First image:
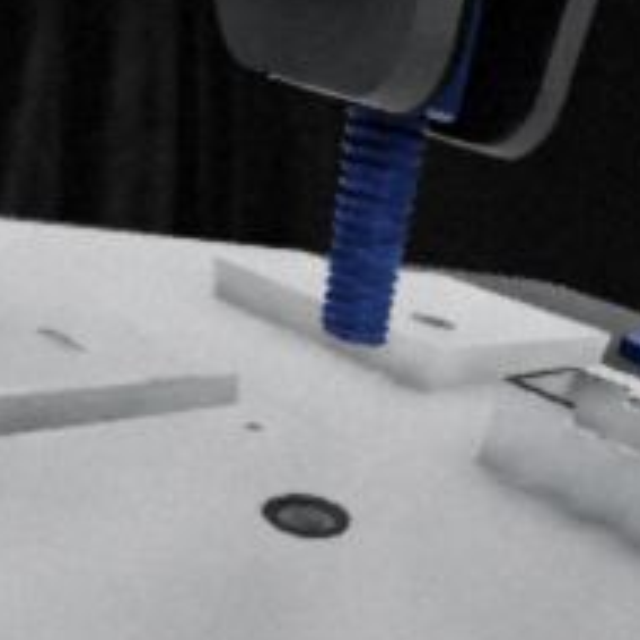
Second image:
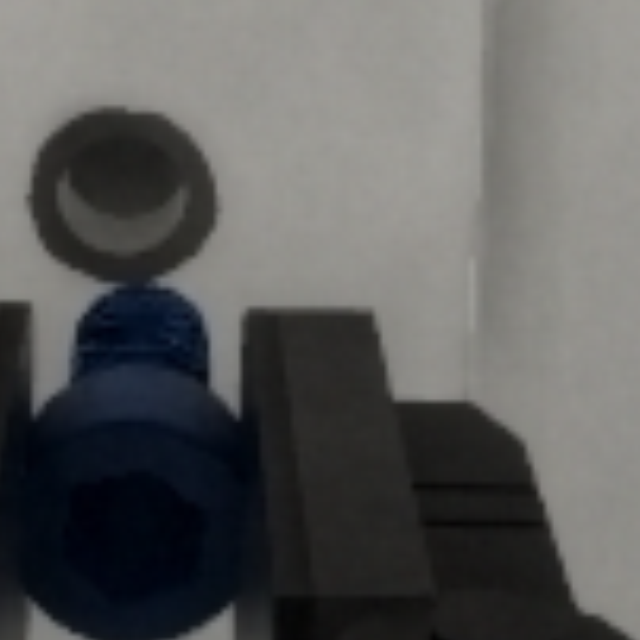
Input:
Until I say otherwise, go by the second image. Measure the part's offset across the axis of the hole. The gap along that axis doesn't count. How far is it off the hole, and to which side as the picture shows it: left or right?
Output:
1.9 mm to the right

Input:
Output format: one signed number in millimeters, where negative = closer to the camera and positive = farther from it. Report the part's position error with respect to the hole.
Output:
2.0
